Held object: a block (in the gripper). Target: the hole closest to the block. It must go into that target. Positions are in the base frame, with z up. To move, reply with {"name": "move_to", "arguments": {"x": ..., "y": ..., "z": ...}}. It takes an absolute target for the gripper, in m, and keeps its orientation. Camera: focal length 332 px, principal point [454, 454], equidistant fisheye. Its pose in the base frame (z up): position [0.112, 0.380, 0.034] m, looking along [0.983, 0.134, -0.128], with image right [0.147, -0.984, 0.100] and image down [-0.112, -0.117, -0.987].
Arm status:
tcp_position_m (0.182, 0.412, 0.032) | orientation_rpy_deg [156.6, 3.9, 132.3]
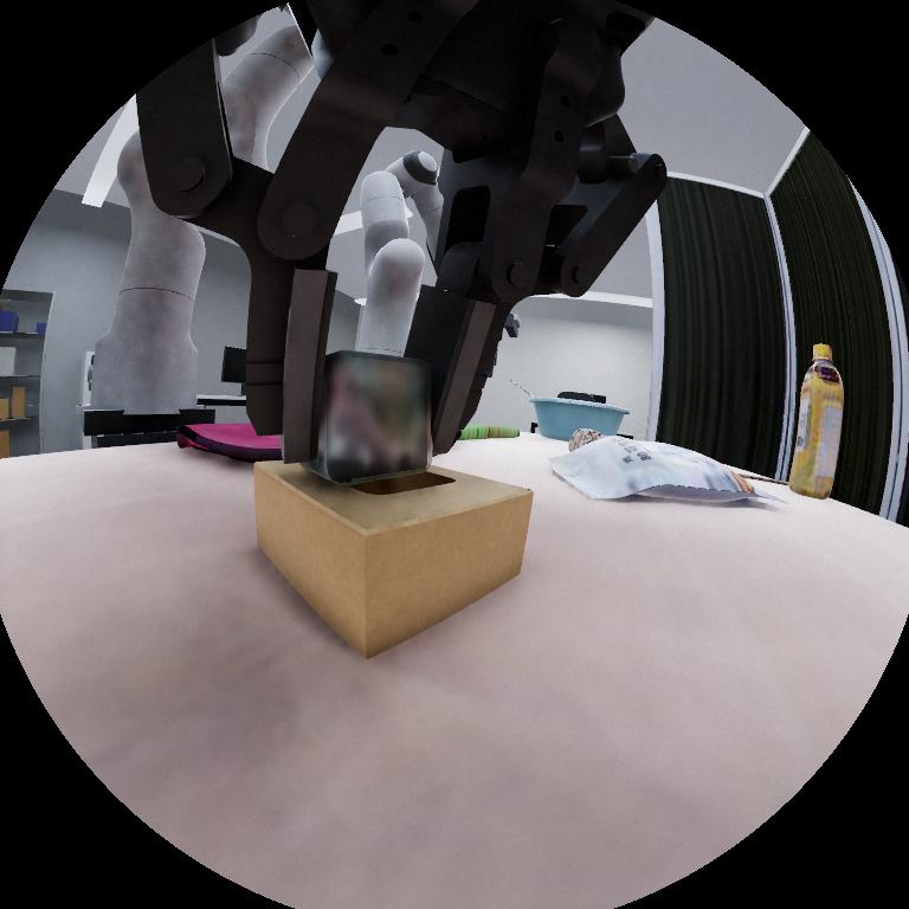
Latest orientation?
[156.6, 3.9, 132.3]
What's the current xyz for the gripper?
(0.182, 0.412, 0.032)
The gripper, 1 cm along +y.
{"name": "move_to", "arguments": {"x": 0.182, "y": 0.422, "z": 0.032}}
